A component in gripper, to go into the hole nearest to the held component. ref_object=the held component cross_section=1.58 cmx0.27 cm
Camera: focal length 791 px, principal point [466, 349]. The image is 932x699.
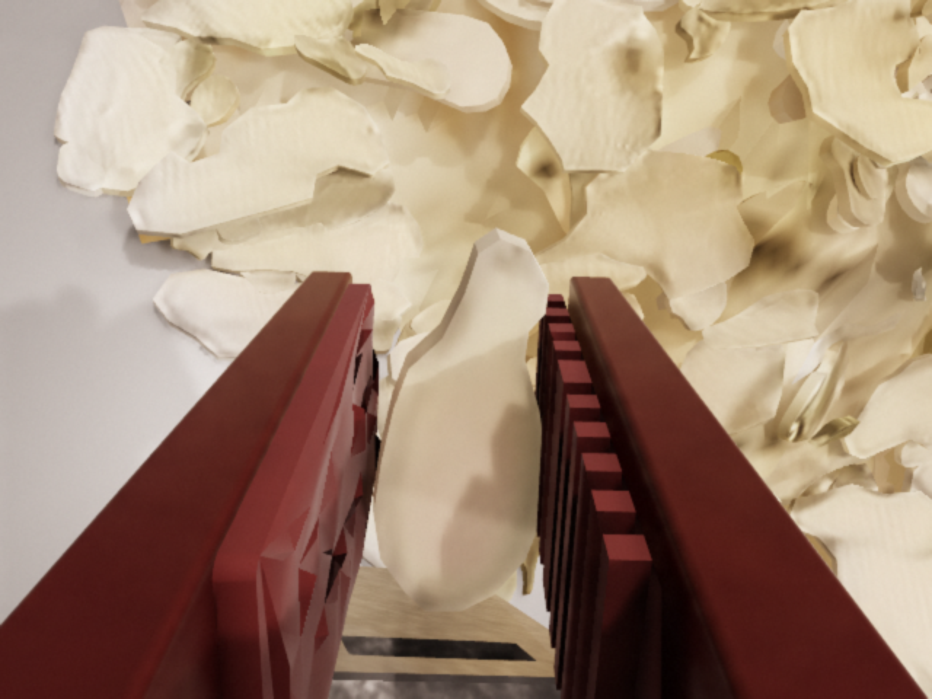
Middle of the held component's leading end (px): [446, 603]
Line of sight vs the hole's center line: 73.8°
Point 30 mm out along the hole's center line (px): [488, 332]
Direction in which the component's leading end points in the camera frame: [-0.15, 0.96, 0.25]
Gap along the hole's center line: 0.4 cm
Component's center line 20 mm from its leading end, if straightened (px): [479, 392]
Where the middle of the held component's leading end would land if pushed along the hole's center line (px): [439, 648]
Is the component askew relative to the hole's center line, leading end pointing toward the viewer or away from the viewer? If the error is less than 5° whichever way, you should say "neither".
Away
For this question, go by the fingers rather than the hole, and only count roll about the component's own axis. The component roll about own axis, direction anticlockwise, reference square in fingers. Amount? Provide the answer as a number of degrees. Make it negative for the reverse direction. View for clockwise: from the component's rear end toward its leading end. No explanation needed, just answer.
14.3
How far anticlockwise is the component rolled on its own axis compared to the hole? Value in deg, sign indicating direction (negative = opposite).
-5.4
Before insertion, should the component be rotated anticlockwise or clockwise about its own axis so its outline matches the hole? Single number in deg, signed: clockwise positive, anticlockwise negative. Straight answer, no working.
-5.4
